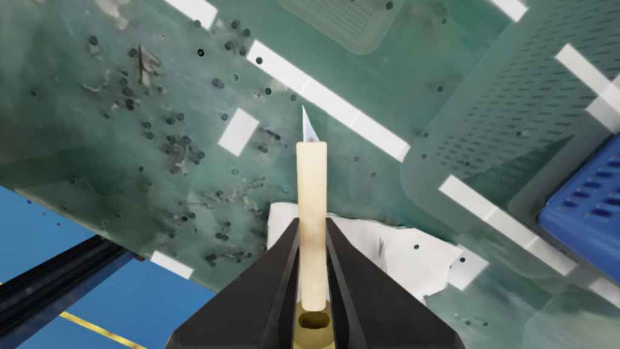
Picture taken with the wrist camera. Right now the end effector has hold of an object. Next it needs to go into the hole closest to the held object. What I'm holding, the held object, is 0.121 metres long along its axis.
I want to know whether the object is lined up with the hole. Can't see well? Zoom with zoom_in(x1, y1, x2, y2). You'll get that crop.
zoom_in(270, 210, 400, 340)
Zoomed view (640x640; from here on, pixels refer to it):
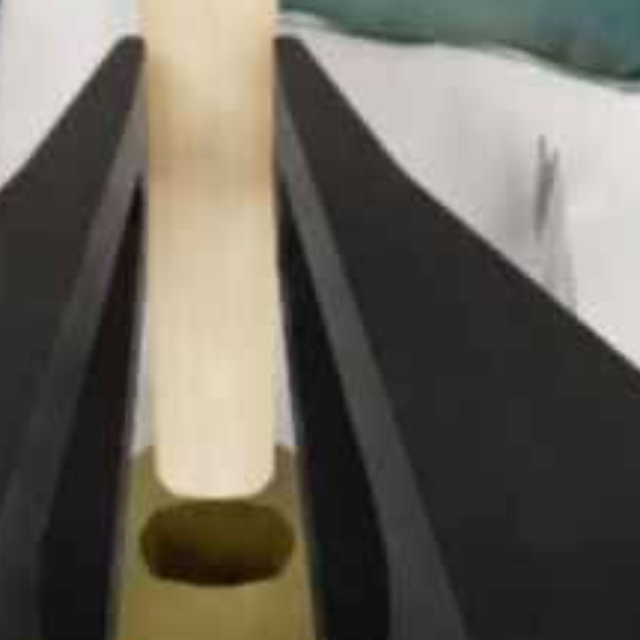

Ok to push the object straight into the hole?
Yes. It's lined up and straight, so push it straight in.
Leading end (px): (215, 480)
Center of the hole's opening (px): (216, 541)
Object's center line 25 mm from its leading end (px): (212, 314)
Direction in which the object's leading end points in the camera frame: [0.02, 0.97, 0.25]
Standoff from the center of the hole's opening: 11.8 mm
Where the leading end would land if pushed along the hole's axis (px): (216, 552)
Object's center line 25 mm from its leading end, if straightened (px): (211, 315)
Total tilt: 1 degree
